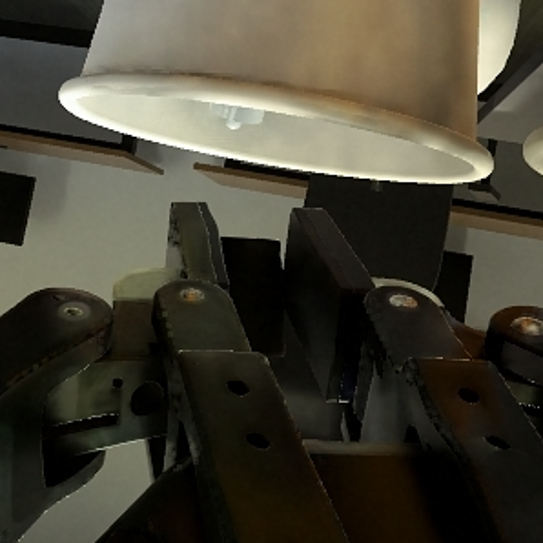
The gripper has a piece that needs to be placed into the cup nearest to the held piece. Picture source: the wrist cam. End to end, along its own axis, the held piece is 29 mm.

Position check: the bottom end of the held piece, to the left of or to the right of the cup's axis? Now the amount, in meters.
left, 0.0016 m
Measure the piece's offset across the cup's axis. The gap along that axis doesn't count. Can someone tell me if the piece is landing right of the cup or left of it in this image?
It's landing left of it.
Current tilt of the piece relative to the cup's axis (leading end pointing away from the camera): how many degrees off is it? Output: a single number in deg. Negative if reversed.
1
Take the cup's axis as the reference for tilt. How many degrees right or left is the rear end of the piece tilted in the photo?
8° right.
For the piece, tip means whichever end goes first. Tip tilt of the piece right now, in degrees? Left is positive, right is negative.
+8°
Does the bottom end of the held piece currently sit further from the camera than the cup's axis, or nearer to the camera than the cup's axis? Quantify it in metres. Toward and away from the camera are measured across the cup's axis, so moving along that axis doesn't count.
Hard to tell from this view: somewhere between 0.0010 m further and 0.0150 m further. A closer look or another angle would help.
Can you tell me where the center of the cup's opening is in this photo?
x=267, y=143
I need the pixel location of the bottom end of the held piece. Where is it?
x=243, y=238
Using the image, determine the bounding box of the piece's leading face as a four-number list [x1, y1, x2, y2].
[205, 236, 280, 240]
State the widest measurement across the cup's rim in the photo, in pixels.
408 px
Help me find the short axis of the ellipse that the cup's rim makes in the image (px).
51 px
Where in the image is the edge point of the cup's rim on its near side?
x=273, y=112
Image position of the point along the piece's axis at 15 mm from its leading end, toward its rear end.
x=240, y=310
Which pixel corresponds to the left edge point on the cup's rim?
x=73, y=110
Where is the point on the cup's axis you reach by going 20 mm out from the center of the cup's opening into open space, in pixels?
x=251, y=238
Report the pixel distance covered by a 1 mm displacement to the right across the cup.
4.8
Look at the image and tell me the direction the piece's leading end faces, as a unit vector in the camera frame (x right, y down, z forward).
[0.05, -0.99, 0.16]
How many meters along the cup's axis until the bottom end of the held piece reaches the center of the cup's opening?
0.0203 m
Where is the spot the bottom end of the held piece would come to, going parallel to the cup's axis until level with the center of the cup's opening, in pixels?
x=259, y=144
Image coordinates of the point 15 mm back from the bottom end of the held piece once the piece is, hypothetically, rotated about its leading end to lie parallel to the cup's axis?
x=230, y=309
